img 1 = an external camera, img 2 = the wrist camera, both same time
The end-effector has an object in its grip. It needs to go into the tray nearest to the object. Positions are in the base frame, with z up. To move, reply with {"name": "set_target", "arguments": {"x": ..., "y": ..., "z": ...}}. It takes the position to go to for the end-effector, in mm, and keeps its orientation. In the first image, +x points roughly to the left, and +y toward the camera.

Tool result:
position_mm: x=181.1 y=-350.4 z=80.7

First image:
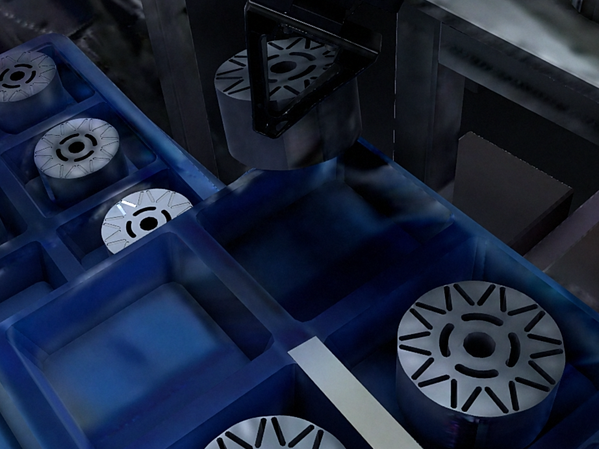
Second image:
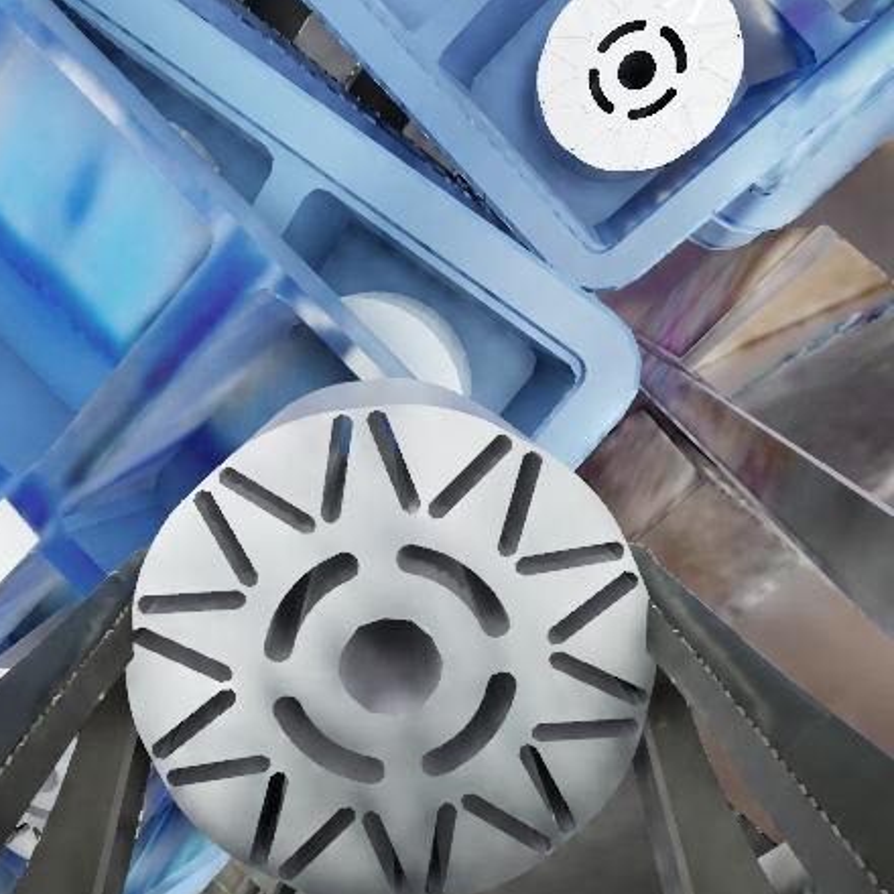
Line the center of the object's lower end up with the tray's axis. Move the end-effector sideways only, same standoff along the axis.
{"name": "set_target", "arguments": {"x": 168.3, "y": -314.2, "z": 80.7}}
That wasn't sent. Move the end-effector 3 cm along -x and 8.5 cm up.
{"name": "set_target", "arguments": {"x": 151.1, "y": -350.4, "z": 165.7}}
